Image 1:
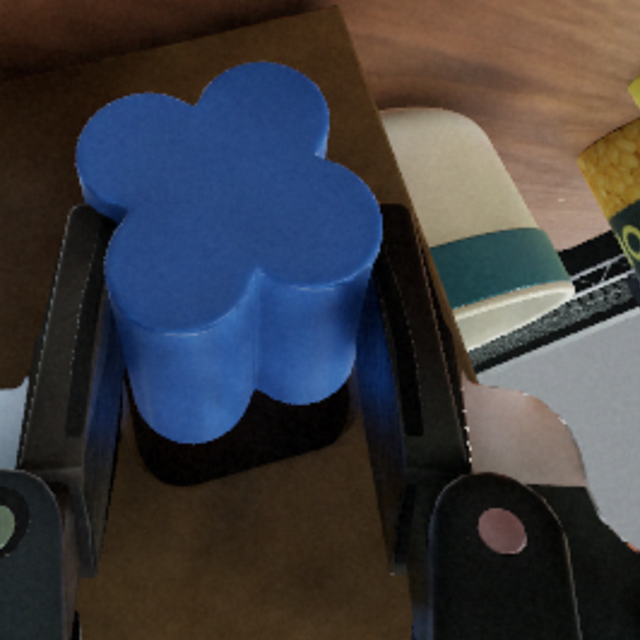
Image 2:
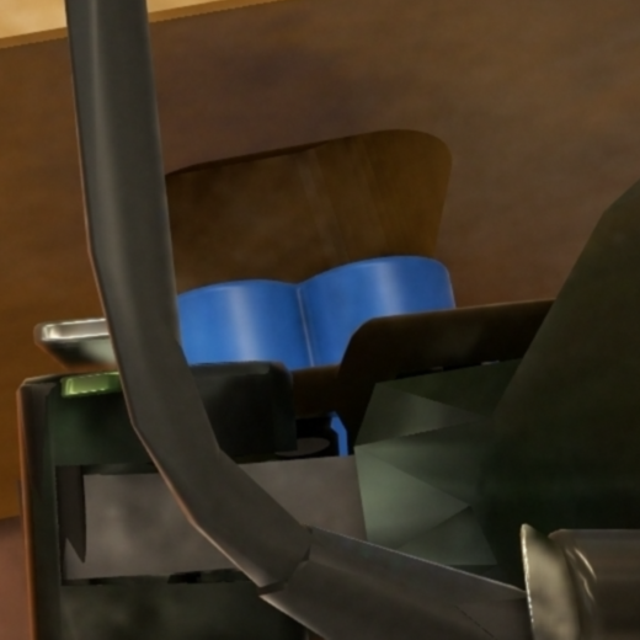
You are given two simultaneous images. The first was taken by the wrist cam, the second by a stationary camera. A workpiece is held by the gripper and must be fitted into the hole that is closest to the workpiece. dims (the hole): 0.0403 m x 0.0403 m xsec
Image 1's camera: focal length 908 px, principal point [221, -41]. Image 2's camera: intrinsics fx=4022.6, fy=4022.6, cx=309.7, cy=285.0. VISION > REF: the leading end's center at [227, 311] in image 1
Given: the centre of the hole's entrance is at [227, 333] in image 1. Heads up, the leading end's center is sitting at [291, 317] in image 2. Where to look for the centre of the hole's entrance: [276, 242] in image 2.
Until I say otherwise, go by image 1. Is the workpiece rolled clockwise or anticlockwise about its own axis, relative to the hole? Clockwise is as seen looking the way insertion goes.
anticlockwise

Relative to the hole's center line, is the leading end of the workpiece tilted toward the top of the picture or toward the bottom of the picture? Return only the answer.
down

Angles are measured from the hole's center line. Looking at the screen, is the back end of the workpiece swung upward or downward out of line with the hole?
upward

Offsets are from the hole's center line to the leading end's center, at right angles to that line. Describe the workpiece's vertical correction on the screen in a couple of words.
Move it down

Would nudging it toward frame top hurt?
Yes
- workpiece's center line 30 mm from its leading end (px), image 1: [224, 218]
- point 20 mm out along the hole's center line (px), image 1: [226, 310]
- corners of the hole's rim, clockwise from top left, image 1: [89, 246], [307, 190], [382, 430], [133, 503]
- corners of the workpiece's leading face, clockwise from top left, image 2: [143, 293], [454, 243], [428, 339], [138, 386]
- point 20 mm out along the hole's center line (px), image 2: [321, 388]
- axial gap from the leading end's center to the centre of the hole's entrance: 9.2 mm
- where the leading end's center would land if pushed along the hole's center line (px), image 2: [271, 251]
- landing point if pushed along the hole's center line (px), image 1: [228, 321]

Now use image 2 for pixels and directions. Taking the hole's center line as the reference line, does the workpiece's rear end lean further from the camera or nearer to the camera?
further

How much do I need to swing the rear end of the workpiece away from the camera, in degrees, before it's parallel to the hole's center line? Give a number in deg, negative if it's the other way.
-11
